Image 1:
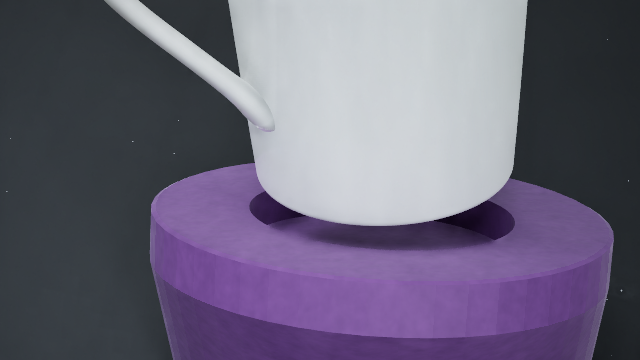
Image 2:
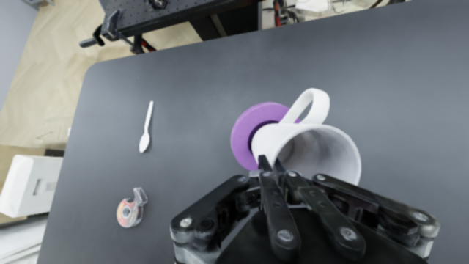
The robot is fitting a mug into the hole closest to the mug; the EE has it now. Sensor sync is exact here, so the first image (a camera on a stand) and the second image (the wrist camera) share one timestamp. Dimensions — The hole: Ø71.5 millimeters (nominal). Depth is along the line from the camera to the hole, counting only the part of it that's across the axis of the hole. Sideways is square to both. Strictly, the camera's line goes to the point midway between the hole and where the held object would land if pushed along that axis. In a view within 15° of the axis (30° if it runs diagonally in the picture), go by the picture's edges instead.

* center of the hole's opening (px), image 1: (381, 212)
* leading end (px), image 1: (384, 165)
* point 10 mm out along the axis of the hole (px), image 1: (384, 176)
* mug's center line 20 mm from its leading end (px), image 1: (382, 98)
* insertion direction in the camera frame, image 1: [-0.05, 0.97, 0.24]
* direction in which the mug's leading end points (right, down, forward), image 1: [0.05, 0.89, 0.46]
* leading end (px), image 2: (272, 145)
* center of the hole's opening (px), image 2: (268, 141)
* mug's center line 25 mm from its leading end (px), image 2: (277, 148)
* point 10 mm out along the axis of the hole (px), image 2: (270, 143)
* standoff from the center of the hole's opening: 12.0 mm
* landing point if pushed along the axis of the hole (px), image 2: (269, 142)
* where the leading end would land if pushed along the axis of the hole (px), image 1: (381, 208)

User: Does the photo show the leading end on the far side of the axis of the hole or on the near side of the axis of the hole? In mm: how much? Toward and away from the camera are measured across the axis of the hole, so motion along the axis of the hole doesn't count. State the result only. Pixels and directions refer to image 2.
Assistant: 3.3 mm to the far side

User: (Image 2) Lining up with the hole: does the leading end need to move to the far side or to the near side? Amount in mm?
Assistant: 3.3 mm to the near side

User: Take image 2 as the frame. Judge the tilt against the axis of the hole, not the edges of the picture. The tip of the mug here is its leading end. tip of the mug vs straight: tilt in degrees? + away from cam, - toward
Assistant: +13.6°

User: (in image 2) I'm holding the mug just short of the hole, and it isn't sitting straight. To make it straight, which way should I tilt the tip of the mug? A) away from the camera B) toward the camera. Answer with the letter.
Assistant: B
